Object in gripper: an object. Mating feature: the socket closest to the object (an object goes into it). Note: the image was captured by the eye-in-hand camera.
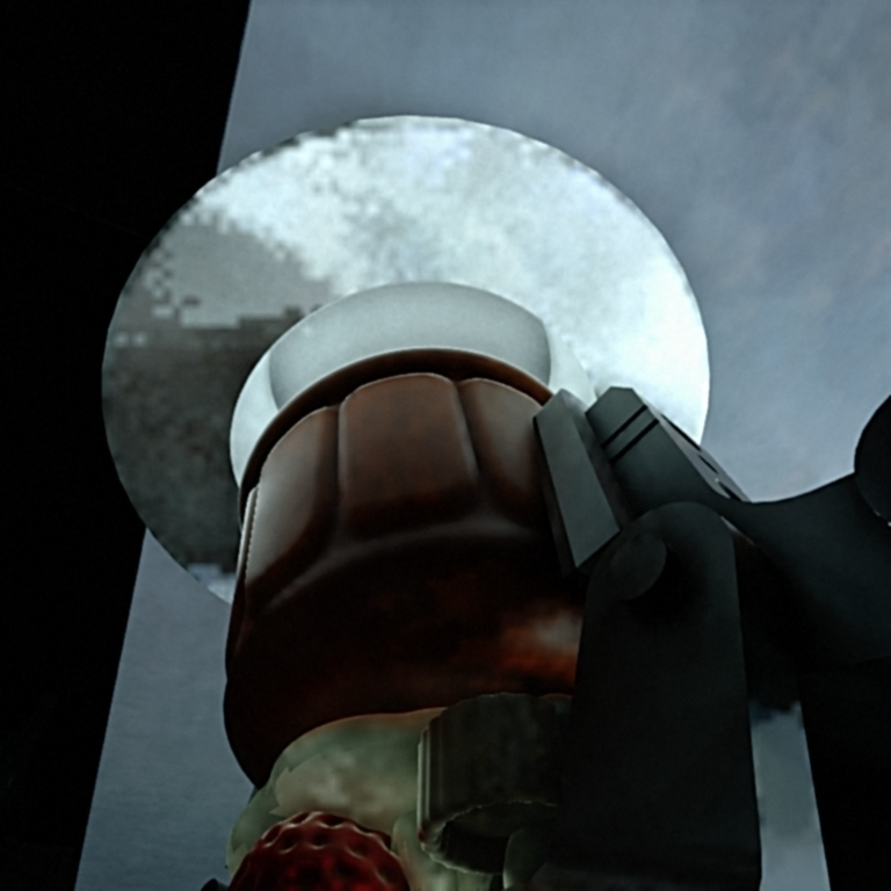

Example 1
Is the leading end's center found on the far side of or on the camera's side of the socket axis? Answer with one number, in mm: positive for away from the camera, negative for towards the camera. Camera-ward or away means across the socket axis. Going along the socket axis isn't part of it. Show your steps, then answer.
Leading end at (422, 501), socket at (421, 460)
Gap along the axis ≈ 2.2 mm
Pushed straight in, it lands at (421, 494)
Its miss has a component of 33.7 px away from the camera
Scale that way ≈ 4.38 px/mm
Offset = 33.7 / 4.38 = 7.7 mm
Answer: 7.7
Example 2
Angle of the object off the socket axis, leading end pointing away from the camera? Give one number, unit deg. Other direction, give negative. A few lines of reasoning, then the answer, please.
If it were straight, the object would be seen about 38° from end-on
It's seen about 38° from end-on
Its rear end leans 38 - 38 = 0°
Answer: 0
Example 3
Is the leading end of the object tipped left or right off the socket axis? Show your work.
Leading end at (422, 501)
50 mm back along its center line: (465, 787)
If it were straight, that would be at (448, 786)
The difference has a component of 16.9 px right
At about 9.33 px/mm, that's 16.9 / 9.33 = 1.8 mm
Its rear end leans asin(1.8 / 50) = 2° that way, so its leading end points left
Answer: Left
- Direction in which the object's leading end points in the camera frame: [-0.13, -0.53, 0.84]
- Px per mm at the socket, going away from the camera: 4.6
